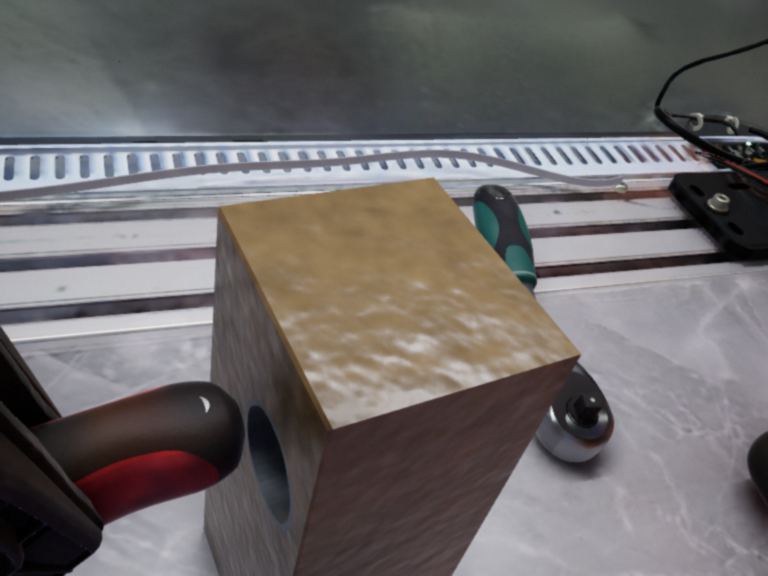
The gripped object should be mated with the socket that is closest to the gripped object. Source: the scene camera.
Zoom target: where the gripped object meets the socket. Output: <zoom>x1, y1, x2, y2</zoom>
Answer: <zoom>10, 176, 410, 576</zoom>
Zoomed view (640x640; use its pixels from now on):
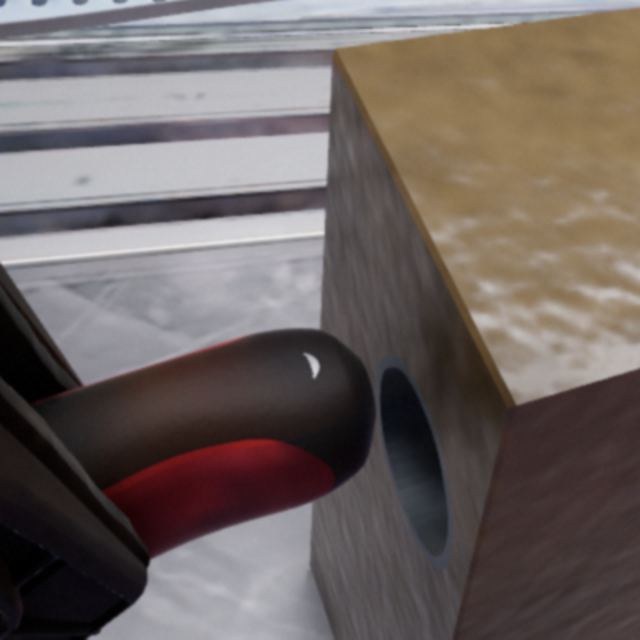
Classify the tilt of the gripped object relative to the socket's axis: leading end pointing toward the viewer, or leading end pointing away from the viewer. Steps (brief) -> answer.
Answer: Leading end at [367, 387]
20 mm back along its center line: [190, 448]
If it were straight, that would be at [188, 437]
The difference has a component of 1.5 px away from the viewer
At about 0.87 px/mm, that's 1.5 / 0.87 = 1.7 mm
Its rear end leans asin(1.7 / 20) = 5° that way, so its leading end points toward the viewer
Final answer: toward
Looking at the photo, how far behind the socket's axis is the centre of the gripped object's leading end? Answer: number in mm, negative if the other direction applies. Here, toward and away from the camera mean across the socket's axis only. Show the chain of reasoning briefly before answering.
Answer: Leading end at [367, 387], socket at [412, 459]
Gap along the axis ≈ 4.0 mm
Pushed straight in, it lands at [400, 378]
Its miss has a component of 8.6 px toward the viewer
Scale that way ≈ 2.17 px/mm
Offset = 8.6 / 2.17 = 4.0 mm
Final answer: -4.0
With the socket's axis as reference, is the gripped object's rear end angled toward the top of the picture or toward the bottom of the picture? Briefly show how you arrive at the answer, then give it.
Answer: Leading end at [367, 387]
20 mm back along its center line: [190, 448]
If it were straight, that would be at [188, 437]
The difference has a component of 10.8 px toward the bottom of the picture
At about 9.27 px/mm, that's 10.8 / 9.27 = 1.2 mm
Its rear end leans asin(1.2 / 20) = 3° that way, so its leading end points toward the top of the picture
Final answer: down
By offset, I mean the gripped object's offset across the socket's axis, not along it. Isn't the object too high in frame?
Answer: Yes
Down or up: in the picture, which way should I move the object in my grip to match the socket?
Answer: down
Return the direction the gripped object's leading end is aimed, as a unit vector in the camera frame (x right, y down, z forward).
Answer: [0.89, -0.26, 0.38]
